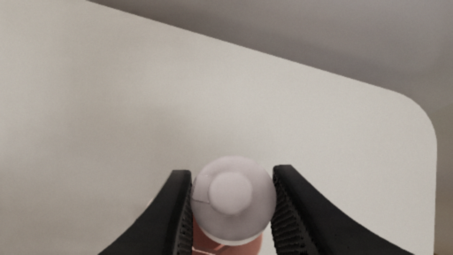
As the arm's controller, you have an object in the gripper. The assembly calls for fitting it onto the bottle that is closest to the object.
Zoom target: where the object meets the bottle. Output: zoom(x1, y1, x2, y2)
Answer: zoom(140, 75, 320, 255)
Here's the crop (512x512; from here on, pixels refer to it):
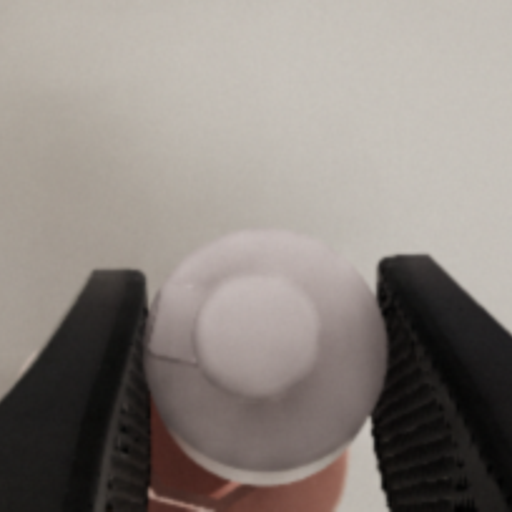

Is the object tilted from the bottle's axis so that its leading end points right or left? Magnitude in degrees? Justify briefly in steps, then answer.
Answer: Leading end at [263, 371]
10 mm back along its center line: [264, 351]
If it were straight, that would be at [280, 360]
The difference has a component of 15.7 px left
At about 9.25 px/mm, that's 15.7 / 9.25 = 1.7 mm
Its back end leans asin(1.7 / 10) = 10° that way, so its leading end points right
Answer: right, 10°

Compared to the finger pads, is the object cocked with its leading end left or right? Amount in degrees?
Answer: right, 2°

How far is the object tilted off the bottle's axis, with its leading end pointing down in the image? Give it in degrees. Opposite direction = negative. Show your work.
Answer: Leading end at [263, 371]
10 mm back along its center line: [264, 351]
If it were straight, that would be at [280, 360]
The difference has a component of 8.2 px up in the image
At about 9.57 px/mm, that's 8.2 / 9.57 = 0.9 mm
Its back end leans asin(0.9 / 10) = 5° that way, so its leading end points down in the image
Answer: 5

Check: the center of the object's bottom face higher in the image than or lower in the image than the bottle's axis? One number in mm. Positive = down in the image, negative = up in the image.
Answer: -5.2

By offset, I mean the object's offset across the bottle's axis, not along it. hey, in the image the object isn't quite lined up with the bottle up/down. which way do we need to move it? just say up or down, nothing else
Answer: down
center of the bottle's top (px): [208, 421]
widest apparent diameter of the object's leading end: 223 px
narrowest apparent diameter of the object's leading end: 220 px
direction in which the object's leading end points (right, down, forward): [0.00, 0.39, 0.92]

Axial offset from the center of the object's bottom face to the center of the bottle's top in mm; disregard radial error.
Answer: Hard to tell when looking along the axis: probably 0 to 11 mm. A side view would help.
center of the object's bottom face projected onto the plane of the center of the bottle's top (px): [254, 376]
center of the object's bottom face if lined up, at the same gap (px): [215, 417]
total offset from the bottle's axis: 7.6 mm
